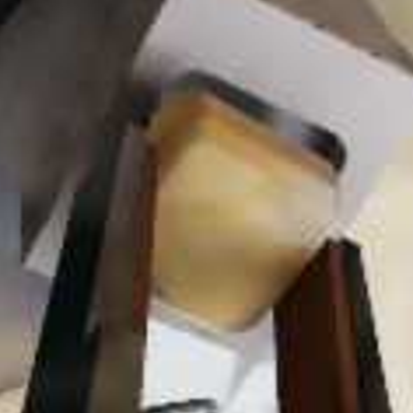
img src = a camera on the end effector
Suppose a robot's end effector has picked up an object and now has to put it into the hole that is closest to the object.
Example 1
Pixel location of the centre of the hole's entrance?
(220, 189)
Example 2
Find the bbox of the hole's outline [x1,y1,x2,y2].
[84, 59, 359, 304]
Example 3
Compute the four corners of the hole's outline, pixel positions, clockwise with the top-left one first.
(180, 59), (359, 144), (256, 304), (84, 233)
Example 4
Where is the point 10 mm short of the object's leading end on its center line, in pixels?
(217, 231)
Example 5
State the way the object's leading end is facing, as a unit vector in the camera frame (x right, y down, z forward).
[-0.06, -0.50, 0.87]
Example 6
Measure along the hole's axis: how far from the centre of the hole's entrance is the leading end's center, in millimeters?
3 mm
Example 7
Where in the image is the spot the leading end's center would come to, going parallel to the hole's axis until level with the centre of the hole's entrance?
(207, 193)
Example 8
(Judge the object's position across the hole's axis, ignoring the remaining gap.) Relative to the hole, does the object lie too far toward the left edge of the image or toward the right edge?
It lies too far toward the left edge.
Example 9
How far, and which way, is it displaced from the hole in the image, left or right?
2 mm left
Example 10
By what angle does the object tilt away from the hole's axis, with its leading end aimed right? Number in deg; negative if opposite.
+2
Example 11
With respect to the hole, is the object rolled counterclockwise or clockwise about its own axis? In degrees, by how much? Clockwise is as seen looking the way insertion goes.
4° clockwise
